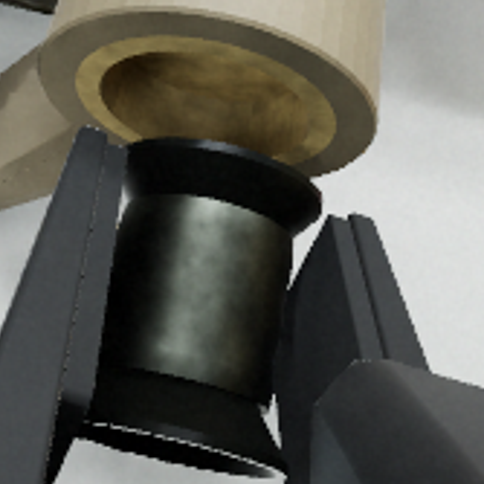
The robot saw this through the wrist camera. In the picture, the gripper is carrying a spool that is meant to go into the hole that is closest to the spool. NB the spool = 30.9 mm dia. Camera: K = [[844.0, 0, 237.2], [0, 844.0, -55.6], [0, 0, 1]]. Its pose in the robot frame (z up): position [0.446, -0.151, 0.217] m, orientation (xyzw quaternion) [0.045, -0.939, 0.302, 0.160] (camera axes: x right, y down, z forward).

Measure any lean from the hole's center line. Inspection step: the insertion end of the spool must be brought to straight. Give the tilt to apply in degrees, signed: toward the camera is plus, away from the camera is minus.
-3°

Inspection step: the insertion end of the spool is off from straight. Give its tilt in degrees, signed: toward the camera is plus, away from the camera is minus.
3°

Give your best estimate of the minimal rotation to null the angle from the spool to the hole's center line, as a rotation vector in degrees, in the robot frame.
[3, -1, 0]

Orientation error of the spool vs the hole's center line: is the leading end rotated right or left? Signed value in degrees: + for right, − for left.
1

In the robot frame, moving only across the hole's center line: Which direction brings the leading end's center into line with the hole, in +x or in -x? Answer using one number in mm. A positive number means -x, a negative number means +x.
-5

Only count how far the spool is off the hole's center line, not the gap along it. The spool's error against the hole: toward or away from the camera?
Away

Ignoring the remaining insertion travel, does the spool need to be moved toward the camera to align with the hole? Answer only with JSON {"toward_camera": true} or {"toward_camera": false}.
{"toward_camera": true}

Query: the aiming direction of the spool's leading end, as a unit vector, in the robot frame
[-0.20, -0.98, 0.05]

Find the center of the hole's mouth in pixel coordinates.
[204, 110]

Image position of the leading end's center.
[217, 184]

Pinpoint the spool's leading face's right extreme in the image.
[321, 208]

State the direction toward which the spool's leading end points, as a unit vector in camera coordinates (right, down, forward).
[0.19, -0.79, 0.59]

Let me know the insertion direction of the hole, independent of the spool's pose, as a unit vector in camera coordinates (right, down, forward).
[0.17, -0.77, 0.62]

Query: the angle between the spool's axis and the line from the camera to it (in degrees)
70

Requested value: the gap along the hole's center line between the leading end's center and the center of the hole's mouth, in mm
9

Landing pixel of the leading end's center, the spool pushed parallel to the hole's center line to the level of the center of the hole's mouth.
[227, 131]

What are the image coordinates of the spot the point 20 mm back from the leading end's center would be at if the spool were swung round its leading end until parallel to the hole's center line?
[190, 328]

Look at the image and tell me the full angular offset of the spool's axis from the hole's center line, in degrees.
3

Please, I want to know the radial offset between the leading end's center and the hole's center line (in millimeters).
7
